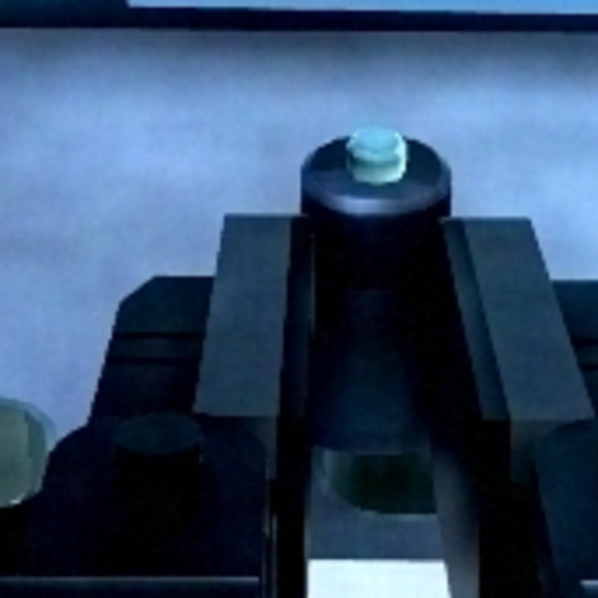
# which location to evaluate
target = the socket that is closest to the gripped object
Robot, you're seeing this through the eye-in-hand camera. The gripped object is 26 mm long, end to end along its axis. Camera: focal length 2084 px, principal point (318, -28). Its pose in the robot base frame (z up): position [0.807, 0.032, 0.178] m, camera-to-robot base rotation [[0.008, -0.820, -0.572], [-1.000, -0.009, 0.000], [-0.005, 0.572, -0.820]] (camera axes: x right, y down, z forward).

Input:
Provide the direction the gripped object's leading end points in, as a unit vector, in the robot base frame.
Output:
[-0.99, 0.00, 0.10]
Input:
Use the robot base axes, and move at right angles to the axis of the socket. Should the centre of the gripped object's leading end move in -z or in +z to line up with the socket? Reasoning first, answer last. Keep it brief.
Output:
Move right ≈ 3.0 mm, along [0.00, -1.00, 0.05]
Move away from the camera ≈ 1.7 mm, along [0.00, -0.05, -1.00]
z: 3.0 × 0.05 + 1.7 × -1.0 = -1.5 mm
Answer: -z
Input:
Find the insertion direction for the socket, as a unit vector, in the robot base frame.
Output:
[-1.00, 0.00, 0.00]
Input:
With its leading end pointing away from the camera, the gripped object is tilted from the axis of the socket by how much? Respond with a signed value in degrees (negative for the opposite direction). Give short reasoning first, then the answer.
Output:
If it were straight, the gripped object would be seen about 43° from end-on
It's seen about 49° from end-on
Its rear end leans 49 - 43 = 6° away from the camera, so its leading end points towards the camera
Answer: -6
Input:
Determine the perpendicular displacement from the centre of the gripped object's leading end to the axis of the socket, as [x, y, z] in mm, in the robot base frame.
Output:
[0.0, -3.1, -1.5]
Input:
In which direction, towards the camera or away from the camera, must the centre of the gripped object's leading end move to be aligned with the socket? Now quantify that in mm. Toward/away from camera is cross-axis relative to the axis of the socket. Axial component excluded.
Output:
1.7 mm away
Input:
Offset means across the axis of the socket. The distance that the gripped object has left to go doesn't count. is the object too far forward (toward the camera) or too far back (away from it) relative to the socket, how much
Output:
too far forward, 1.7 mm
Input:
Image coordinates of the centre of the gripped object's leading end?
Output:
(370, 415)
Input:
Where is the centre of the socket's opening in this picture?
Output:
(406, 458)
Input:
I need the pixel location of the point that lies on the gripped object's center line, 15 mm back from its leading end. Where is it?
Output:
(373, 264)
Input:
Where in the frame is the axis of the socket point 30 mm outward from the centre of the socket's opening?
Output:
(419, 181)
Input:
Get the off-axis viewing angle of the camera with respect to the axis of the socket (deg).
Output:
42
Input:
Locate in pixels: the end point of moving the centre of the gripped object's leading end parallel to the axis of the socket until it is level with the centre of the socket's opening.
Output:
(368, 472)
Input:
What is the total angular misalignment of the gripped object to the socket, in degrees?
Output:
6
